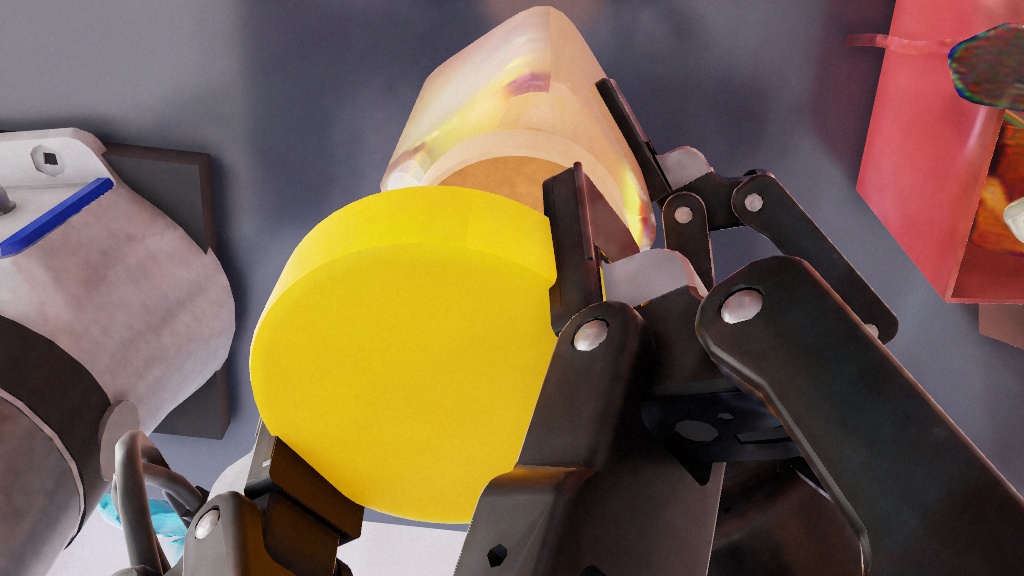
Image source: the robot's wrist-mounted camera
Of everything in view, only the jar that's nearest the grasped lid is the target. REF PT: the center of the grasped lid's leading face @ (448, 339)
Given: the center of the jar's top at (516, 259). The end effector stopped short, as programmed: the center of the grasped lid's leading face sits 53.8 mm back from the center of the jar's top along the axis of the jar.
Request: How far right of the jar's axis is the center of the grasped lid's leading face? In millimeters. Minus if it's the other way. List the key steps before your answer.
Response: Leading end at (448, 339), jar at (516, 259)
Gap along the axis ≈ 53.8 mm
Pushed straight on, it lands at (473, 208)
Its miss has a component of 49.0 px left
Scale that way ≈ 4.37 px/mm
Offset = 49.0 / 4.37 = 11.2 mm
=> -11.2
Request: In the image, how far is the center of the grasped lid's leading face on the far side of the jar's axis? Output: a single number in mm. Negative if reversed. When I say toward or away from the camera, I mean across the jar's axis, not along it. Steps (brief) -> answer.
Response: Leading end at (448, 339), jar at (516, 259)
Gap along the axis ≈ 53.8 mm
Pushed straight on, it lands at (473, 208)
Its miss has a component of 44.6 px toward the camera
Scale that way ≈ 3.93 px/mm
Offset = 44.6 / 3.93 = 11.3 mm
=> -11.3
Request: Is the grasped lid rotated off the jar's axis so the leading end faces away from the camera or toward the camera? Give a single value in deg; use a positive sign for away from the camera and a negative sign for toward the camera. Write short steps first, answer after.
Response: If it were straight, the grasped lid would be seen about 34° from end-on
It's seen about 39° from end-on
Its back end leans 39 - 34 = 5° away from the camera, so its leading end points toward the camera
=> -5
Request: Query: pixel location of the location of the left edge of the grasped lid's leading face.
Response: (275, 316)
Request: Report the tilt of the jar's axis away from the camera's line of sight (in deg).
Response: 28°
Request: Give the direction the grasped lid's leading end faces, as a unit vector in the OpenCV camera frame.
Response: [0.05, -0.57, 0.82]
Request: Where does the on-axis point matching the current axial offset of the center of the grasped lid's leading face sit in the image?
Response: (505, 400)
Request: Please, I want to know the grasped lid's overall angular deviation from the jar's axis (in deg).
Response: 5°
